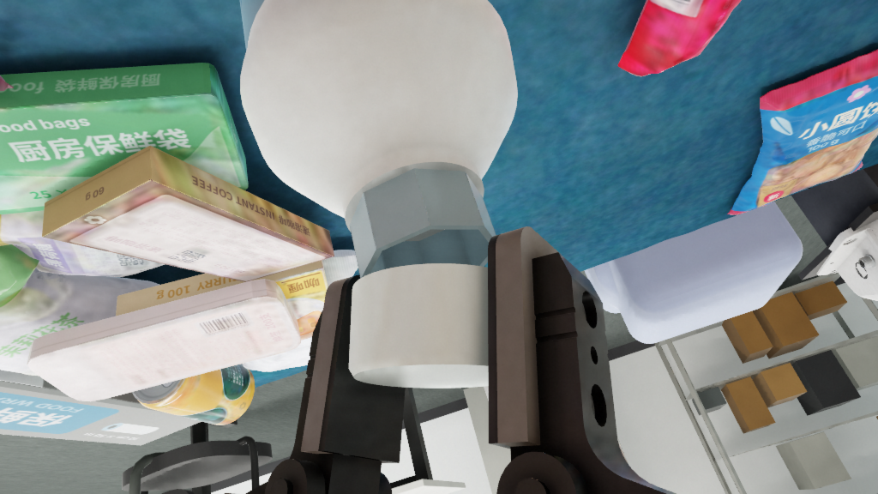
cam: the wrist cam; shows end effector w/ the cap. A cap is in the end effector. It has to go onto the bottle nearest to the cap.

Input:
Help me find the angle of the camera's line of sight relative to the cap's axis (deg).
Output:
74°
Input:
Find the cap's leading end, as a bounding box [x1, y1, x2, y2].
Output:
[352, 263, 526, 313]
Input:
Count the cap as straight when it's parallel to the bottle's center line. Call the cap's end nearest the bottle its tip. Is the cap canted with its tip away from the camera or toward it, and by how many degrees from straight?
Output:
Tip toward the camera, 7°
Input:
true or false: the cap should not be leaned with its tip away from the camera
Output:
false
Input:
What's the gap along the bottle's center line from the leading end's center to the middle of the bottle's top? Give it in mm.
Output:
7 mm
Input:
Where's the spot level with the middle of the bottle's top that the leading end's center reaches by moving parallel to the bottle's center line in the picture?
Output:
[431, 264]
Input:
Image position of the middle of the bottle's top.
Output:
[431, 263]
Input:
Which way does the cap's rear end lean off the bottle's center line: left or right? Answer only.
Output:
left
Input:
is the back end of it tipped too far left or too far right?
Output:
left
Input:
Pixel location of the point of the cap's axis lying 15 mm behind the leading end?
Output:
[440, 365]
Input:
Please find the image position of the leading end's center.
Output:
[439, 292]
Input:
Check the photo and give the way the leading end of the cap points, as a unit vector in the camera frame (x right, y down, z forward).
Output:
[-0.01, -0.93, 0.36]
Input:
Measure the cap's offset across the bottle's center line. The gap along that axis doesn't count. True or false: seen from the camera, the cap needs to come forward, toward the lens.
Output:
True
